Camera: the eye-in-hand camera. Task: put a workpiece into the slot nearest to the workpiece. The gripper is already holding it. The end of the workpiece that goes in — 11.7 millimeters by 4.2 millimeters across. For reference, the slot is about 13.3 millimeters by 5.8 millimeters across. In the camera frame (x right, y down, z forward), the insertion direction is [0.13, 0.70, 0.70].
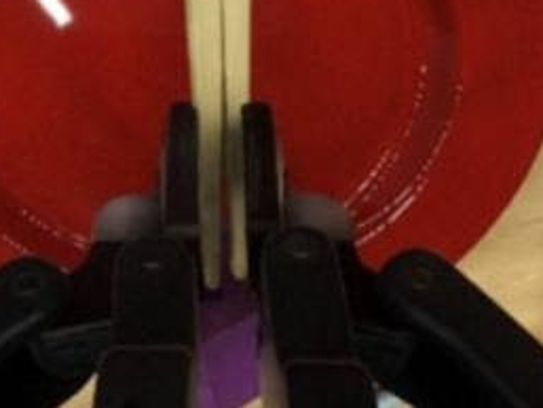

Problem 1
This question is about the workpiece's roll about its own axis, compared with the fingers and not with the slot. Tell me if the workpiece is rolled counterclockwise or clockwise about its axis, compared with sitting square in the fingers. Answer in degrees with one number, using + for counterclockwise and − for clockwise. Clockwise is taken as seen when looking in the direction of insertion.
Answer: 26
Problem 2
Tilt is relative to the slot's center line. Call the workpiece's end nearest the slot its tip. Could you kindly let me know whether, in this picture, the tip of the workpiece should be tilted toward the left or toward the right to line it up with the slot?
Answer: The tip should be tilted toward the right.
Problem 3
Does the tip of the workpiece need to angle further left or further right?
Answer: Further right
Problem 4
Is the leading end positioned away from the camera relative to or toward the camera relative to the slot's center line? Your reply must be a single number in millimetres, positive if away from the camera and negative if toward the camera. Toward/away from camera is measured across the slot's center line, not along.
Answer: 0.5
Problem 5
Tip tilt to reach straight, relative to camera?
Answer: 2° toward the camera.
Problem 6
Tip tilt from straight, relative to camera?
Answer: 2° away from the camera.
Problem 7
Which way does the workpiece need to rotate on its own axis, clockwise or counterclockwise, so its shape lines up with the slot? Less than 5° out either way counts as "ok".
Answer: Clockwise
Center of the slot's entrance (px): (198, 295)
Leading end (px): (225, 278)
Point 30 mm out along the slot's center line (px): (179, 207)
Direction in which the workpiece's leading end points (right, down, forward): [0.04, 0.70, 0.72]
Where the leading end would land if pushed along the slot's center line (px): (227, 288)
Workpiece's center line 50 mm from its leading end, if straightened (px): (197, 110)
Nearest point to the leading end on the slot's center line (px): (196, 285)
